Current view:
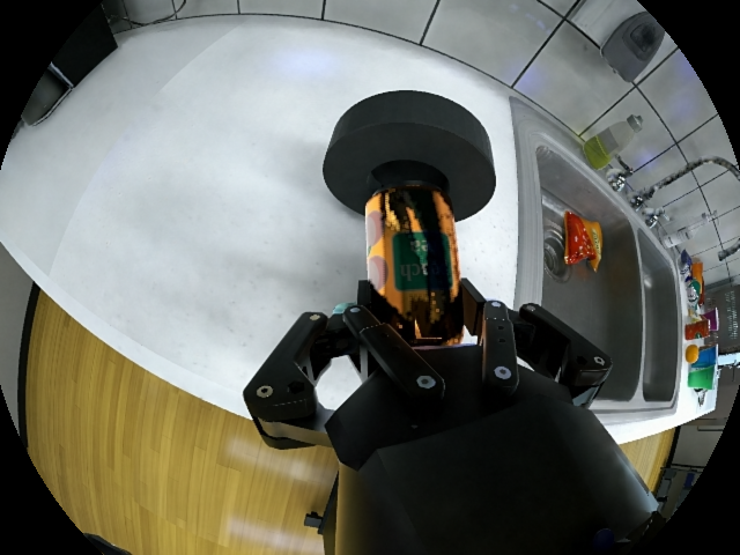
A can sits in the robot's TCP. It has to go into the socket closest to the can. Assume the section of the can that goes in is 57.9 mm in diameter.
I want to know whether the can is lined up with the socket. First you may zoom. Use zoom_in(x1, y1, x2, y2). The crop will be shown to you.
zoom_in(300, 120, 560, 380)
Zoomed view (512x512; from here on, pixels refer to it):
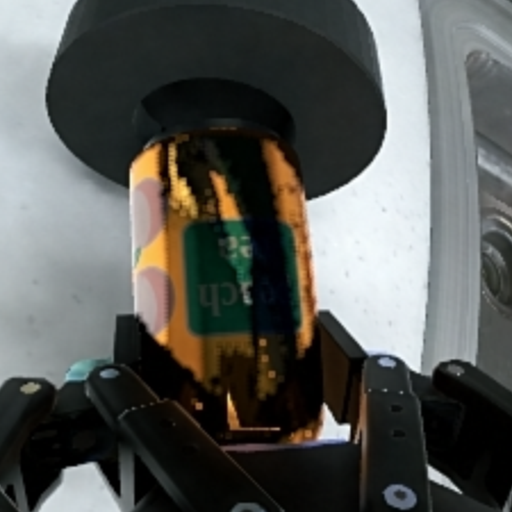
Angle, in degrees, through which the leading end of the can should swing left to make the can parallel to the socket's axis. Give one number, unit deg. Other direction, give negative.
-9.5
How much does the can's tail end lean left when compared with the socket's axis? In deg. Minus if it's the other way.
-9.5
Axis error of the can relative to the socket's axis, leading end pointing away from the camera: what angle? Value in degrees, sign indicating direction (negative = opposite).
-7.7
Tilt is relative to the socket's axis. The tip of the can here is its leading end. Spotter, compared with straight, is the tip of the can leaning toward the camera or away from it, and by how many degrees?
Toward the camera, 7.7°
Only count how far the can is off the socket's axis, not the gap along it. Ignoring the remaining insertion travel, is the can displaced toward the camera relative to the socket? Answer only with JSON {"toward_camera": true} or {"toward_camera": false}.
{"toward_camera": true}
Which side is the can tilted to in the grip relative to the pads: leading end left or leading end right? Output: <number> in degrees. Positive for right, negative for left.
-1.0
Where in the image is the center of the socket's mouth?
(214, 132)
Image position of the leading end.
(213, 151)
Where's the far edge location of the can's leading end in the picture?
(209, 179)
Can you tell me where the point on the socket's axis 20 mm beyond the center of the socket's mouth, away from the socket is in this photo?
(209, 179)
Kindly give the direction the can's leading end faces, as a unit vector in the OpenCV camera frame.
[-0.04, -0.99, 0.16]
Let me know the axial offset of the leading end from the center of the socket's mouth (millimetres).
10 mm
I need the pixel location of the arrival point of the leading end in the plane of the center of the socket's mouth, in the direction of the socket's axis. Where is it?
(215, 127)
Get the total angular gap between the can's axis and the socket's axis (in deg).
12.2°
